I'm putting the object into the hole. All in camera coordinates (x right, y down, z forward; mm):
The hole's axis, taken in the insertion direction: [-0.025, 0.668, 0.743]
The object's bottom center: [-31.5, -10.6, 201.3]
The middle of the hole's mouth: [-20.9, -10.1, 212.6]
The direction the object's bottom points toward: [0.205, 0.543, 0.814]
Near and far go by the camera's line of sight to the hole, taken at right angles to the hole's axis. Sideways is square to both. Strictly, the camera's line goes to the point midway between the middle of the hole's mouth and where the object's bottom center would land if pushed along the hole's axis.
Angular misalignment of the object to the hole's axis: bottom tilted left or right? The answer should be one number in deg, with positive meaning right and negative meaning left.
14
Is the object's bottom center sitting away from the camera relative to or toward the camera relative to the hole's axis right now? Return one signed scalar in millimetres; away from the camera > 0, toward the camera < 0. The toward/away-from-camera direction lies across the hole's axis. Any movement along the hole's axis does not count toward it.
-5
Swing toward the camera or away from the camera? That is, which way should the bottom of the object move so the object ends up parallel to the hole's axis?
toward
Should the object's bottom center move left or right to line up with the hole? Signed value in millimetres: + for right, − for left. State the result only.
12
